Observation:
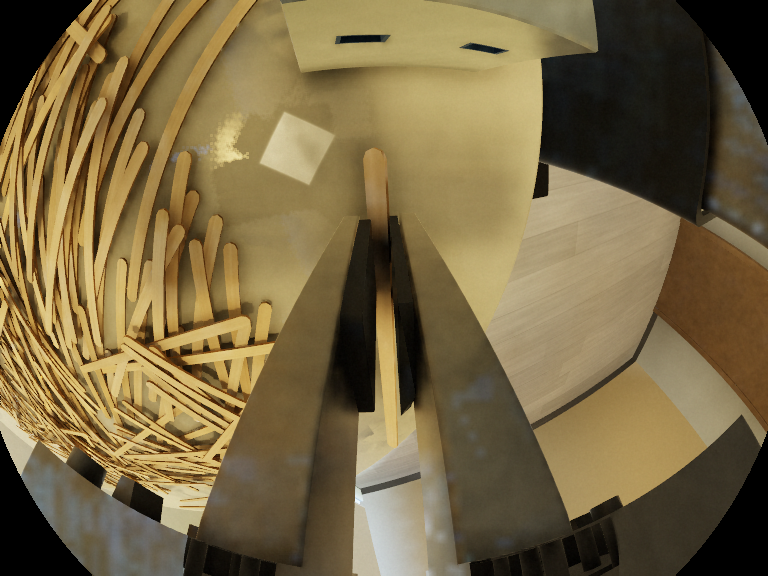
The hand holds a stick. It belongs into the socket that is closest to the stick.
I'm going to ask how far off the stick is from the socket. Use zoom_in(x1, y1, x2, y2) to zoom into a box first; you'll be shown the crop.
zoom_in(230, 0, 500, 270)
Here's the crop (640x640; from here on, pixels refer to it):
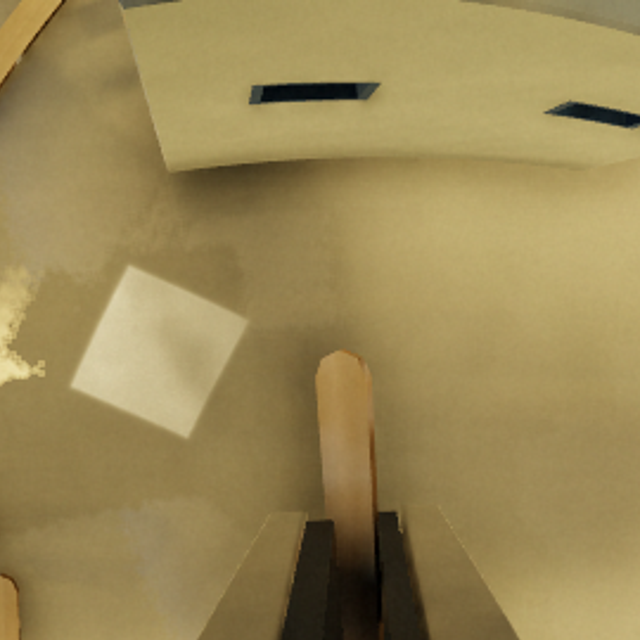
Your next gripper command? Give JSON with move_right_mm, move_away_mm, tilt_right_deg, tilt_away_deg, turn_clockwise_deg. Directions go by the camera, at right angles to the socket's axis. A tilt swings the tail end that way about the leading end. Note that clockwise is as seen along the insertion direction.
{"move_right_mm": -0.9, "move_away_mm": -0.9, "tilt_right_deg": 1, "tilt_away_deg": 1, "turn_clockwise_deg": 38}
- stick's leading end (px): (341,349)
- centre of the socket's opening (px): (313,92)
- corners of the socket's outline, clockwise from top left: (264,86), (369,83), (357,99), (259,102)
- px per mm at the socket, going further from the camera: 2.9
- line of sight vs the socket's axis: 72°
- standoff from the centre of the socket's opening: 27 mm
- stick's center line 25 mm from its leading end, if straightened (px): (357,577)
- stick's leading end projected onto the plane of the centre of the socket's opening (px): (323,94)
